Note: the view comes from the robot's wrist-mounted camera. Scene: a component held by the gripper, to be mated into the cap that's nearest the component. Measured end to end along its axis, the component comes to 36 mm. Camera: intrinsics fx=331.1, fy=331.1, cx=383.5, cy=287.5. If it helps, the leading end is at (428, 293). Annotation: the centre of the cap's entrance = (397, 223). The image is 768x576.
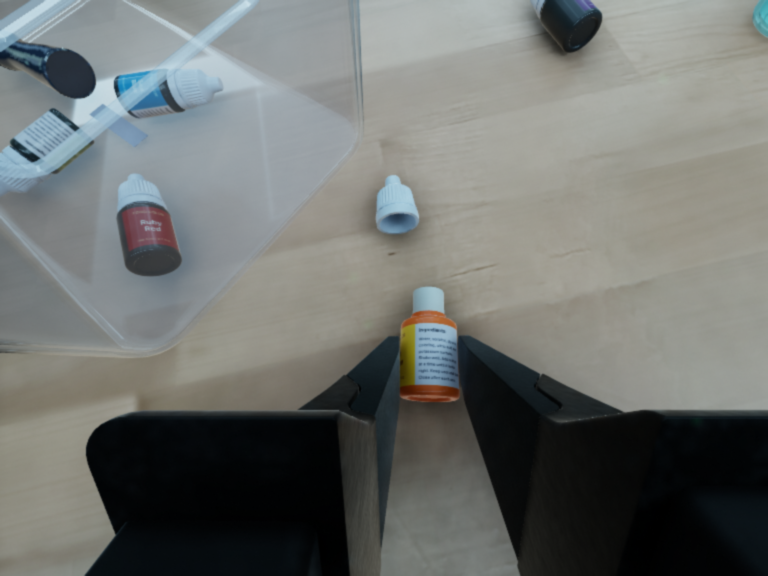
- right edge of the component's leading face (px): (443, 293)
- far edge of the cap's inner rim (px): (399, 232)
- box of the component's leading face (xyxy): [413, 286, 443, 299]
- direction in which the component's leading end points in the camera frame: [0.05, -0.90, 0.43]
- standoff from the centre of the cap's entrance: 31.1 mm
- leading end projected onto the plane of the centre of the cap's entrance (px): (417, 218)
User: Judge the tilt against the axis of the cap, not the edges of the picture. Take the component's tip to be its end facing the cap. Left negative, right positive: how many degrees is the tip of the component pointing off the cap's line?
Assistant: 7°
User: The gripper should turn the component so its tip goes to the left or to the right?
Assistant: So the tip goes to the left.
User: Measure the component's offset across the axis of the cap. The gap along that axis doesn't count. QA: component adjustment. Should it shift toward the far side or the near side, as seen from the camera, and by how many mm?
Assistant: Far side, 1.9 mm
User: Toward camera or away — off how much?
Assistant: 1.9 mm toward the camera.
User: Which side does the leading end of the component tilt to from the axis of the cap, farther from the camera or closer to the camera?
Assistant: farther
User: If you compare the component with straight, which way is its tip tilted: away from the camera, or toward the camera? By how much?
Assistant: Away from the camera, 6 degrees
